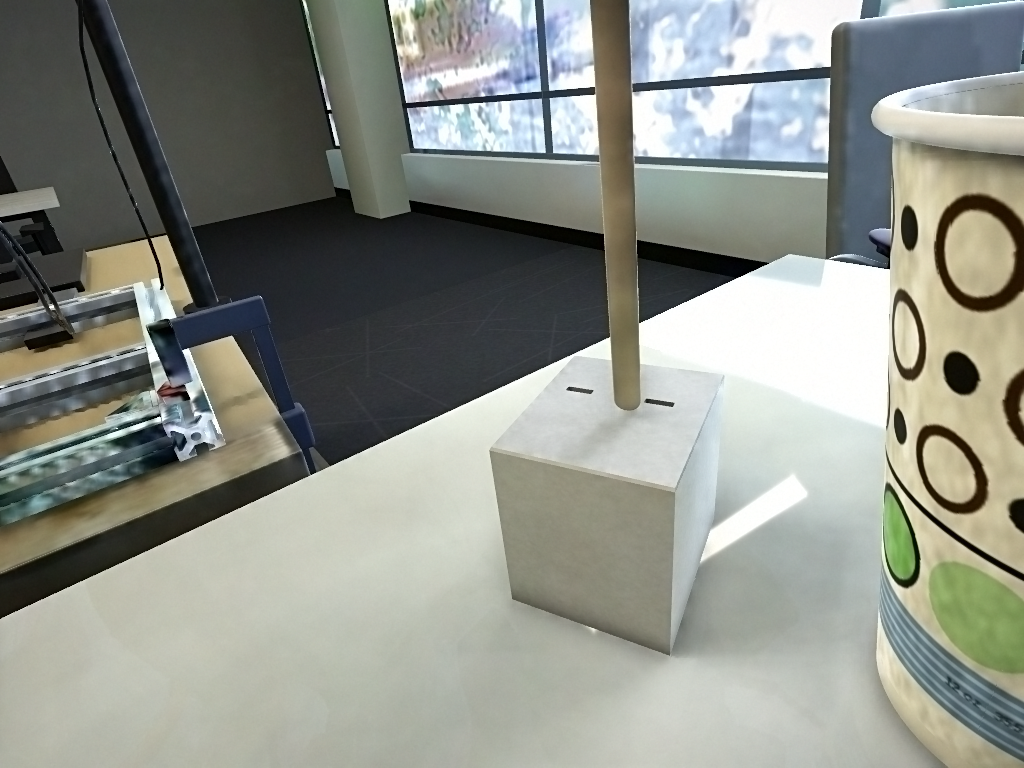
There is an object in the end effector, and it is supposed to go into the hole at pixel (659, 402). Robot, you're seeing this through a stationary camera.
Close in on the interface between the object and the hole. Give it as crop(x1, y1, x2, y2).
crop(540, 290, 720, 470)
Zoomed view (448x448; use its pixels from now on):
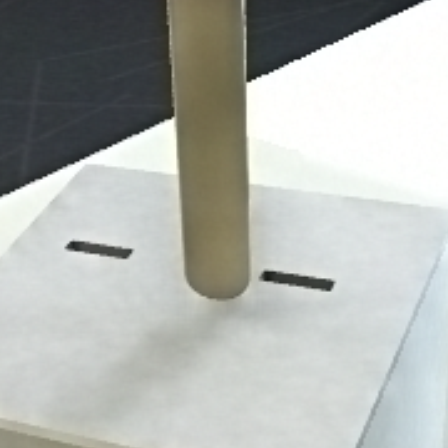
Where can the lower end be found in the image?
x=218, y=297
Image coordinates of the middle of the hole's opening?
x=296, y=280
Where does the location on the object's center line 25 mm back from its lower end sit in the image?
x=208, y=67
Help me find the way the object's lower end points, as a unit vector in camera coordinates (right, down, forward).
[0.14, 0.83, 0.54]
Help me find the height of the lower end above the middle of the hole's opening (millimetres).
1.2 mm
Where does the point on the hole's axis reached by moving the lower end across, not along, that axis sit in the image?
x=297, y=270
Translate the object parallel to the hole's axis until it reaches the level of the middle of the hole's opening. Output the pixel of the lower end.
x=219, y=307
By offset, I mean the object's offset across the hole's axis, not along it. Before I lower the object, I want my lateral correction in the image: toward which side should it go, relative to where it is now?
The right.
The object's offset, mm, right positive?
-7.5 mm
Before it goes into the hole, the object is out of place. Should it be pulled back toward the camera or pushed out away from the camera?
Pushed out
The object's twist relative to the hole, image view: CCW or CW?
CCW
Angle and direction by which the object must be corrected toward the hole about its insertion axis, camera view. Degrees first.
10° clockwise
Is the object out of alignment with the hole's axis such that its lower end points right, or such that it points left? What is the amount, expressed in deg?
Right, 1 deg
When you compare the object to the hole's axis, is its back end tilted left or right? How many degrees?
Left, 1 deg
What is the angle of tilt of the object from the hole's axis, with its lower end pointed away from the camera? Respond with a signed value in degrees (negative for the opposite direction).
5
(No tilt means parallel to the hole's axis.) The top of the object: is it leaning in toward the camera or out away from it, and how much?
In toward the camera, 5 degrees
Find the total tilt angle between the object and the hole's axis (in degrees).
5 deg
